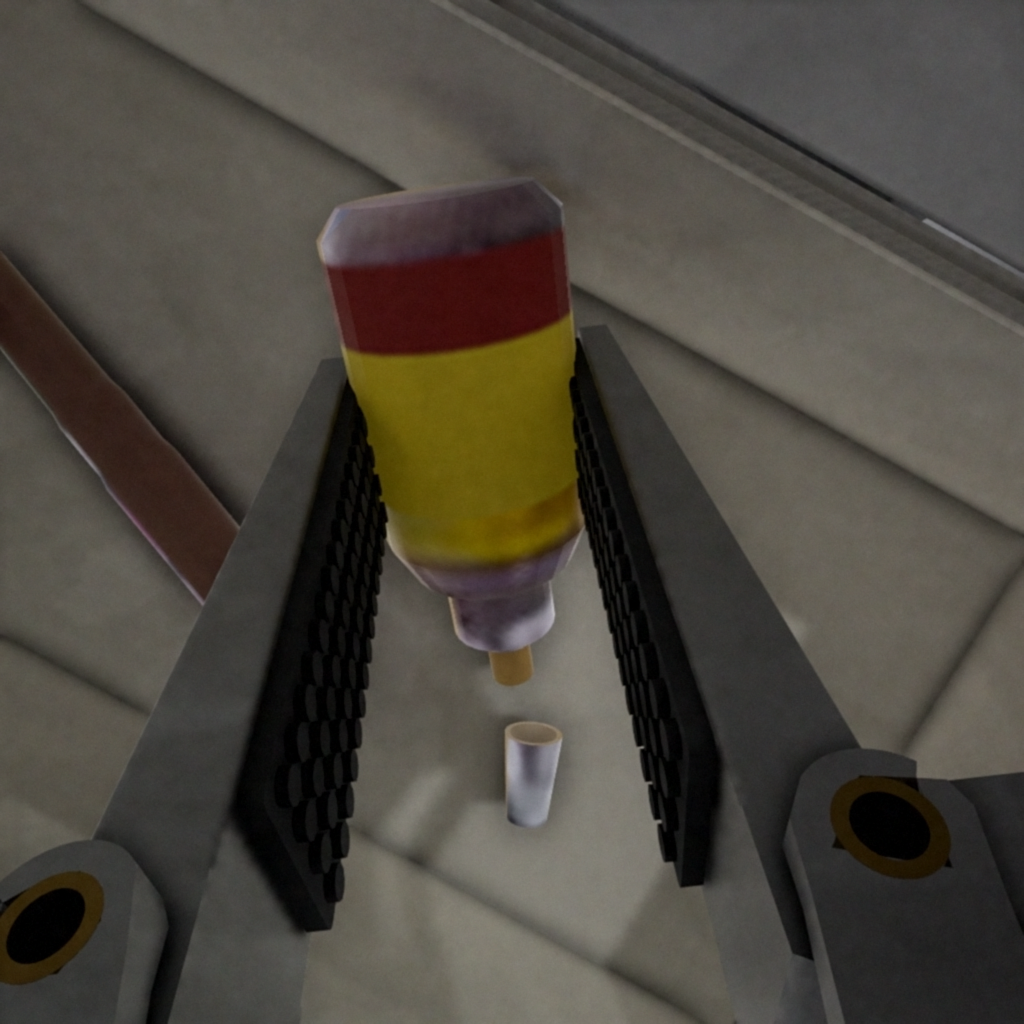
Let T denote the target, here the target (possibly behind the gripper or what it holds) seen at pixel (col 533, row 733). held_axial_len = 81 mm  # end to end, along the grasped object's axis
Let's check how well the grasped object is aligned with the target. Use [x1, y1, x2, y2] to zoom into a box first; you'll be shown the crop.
[370, 440, 700, 770]
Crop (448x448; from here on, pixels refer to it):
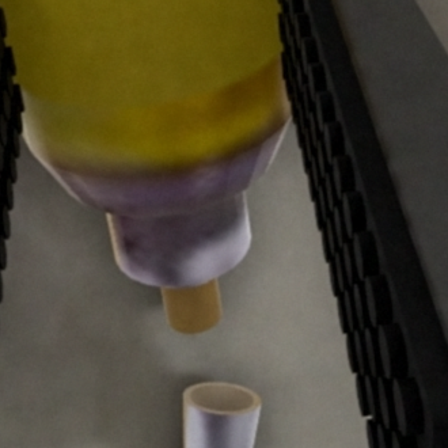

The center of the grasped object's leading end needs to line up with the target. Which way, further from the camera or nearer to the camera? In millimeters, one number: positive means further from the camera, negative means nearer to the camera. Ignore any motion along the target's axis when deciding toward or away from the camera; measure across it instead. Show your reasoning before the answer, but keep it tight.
Leading end at (194, 315), target at (221, 398)
Gap along the axis ≈ 12.0 mm
Pushed straight in, it lands at (187, 401)
Its miss has a component of 6.7 px nearer to the camera
Scale that way ≈ 3.0 px/mm
Offset = 6.7 / 3.0 = 2.2 mm
=> 2.2

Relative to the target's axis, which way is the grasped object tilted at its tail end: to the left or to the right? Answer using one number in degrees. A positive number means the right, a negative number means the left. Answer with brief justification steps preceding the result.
Leading end at (194, 315)
30 mm back along its center line: (162, 118)
If it were straight, that would be at (213, 91)
The difference has a component of 44.3 px to the left
At about 8.03 px/mm, that's 44.3 / 8.03 = 5.5 mm
Its tail end leans asin(5.5 / 30) = 11° that way, so its leading end points to the right
=> -11

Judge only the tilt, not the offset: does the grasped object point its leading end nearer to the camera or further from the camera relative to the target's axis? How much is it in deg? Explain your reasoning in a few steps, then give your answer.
If it were straight, the grasped object would be seen about 72° from end-on
It's seen about 51° from end-on
Its tail end leans 72 - 51 = 21° nearer to the camera, so its leading end points further from the camera
=> further, 21°

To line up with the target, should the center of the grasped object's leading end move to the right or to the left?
right
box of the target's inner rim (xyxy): [190, 385, 254, 411]
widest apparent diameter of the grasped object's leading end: 56 px
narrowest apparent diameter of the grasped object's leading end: 36 px
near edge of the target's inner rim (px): (221, 411)
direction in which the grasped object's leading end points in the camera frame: [0.13, 0.88, 0.46]
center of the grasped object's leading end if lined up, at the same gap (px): (229, 313)
